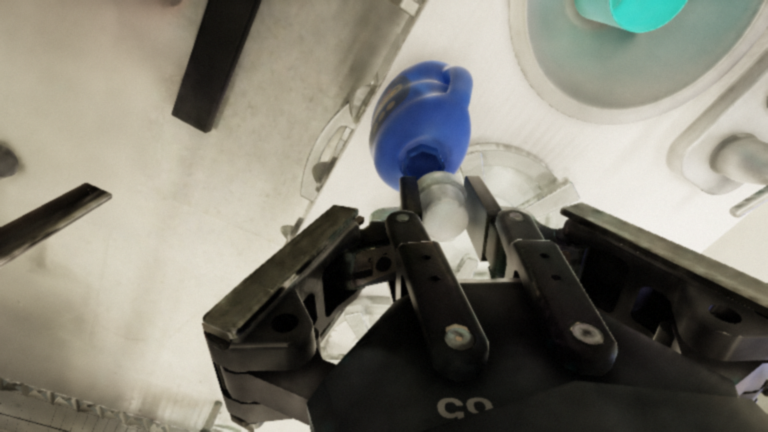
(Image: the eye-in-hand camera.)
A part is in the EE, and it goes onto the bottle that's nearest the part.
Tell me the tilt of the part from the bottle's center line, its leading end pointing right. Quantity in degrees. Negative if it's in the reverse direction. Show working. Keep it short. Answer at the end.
Leading end at (437, 194)
20 mm back along its center line: (444, 217)
If it were straight, that would be at (442, 215)
The difference has a component of 2.0 px right
At about 2.44 px/mm, that's 2.0 / 2.44 = 0.8 mm
Its tail end leans asin(0.8 / 20) = 2° that way, so its leading end points left
Final answer: -2
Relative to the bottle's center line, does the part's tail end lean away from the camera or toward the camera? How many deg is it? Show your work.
Leading end at (437, 194)
20 mm back along its center line: (444, 217)
If it were straight, that would be at (442, 215)
The difference has a component of 2.5 px away from the camera
At about 2.1 px/mm, that's 2.5 / 2.1 = 1.2 mm
Its tail end leans asin(1.2 / 20) = 3° that way, so its leading end points toward the camera
Final answer: Away, 3°
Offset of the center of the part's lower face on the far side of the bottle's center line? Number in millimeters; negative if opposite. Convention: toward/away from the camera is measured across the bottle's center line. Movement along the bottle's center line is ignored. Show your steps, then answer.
Leading end at (437, 194), bottle at (423, 169)
Gap along the axis ≈ 4.6 mm
Pushed straight on, it lands at (436, 190)
Its miss has a component of 23.6 px away from the camera
Scale that way ≈ 1.97 px/mm
Offset = 23.6 / 1.97 = 12.0 mm
Final answer: 12.0
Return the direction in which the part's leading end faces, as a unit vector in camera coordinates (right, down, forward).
[-0.02, -0.52, 0.85]
